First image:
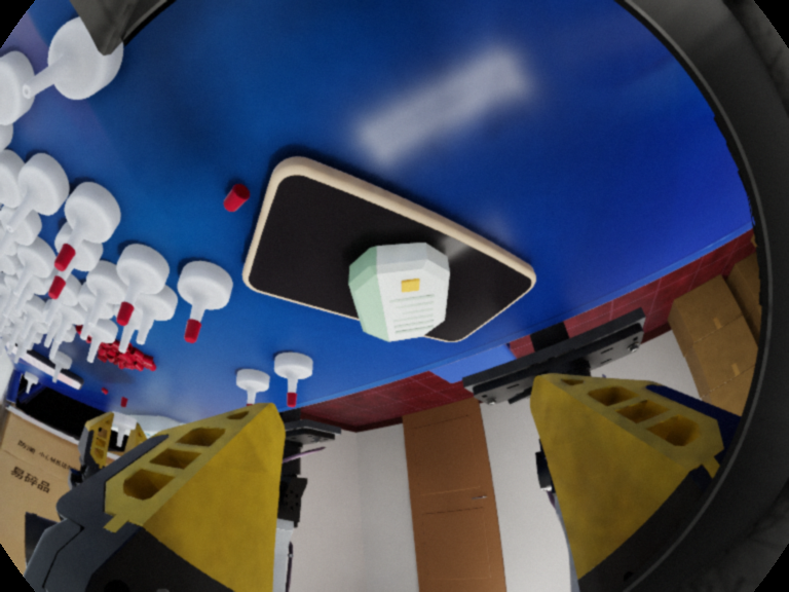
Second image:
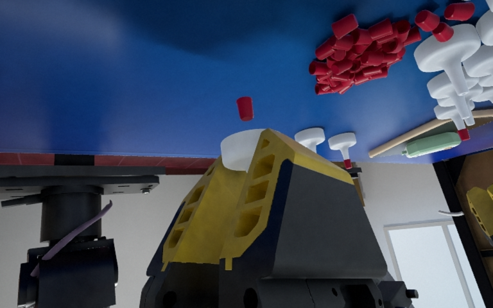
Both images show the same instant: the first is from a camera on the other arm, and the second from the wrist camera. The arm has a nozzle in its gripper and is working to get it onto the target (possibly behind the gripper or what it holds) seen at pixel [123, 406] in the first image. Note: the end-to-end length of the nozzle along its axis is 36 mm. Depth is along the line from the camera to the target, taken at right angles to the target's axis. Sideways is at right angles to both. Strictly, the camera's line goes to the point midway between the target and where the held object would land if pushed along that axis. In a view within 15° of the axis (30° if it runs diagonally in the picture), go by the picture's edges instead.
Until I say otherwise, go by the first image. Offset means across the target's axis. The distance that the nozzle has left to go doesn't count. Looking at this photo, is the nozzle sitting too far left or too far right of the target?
It's sitting too far right.
